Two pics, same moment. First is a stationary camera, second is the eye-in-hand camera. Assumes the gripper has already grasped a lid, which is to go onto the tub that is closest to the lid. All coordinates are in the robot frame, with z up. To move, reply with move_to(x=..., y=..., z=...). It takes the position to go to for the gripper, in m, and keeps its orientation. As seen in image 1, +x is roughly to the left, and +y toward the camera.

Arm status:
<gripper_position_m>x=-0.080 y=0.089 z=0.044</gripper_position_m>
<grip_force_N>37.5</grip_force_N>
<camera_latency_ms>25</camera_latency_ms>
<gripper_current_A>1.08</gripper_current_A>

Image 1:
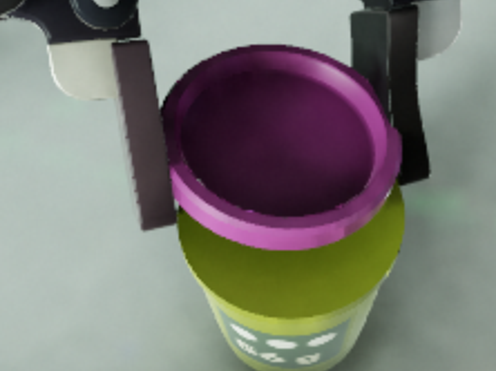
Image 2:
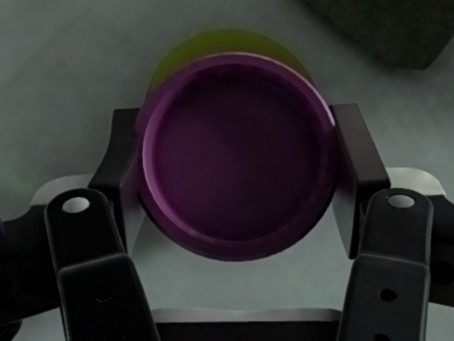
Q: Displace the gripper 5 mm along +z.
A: move_to(x=-0.080, y=0.089, z=0.049)

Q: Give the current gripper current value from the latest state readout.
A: 1.08 A

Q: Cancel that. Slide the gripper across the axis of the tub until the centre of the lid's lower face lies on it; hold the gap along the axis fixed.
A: move_to(x=-0.082, y=0.101, z=0.044)
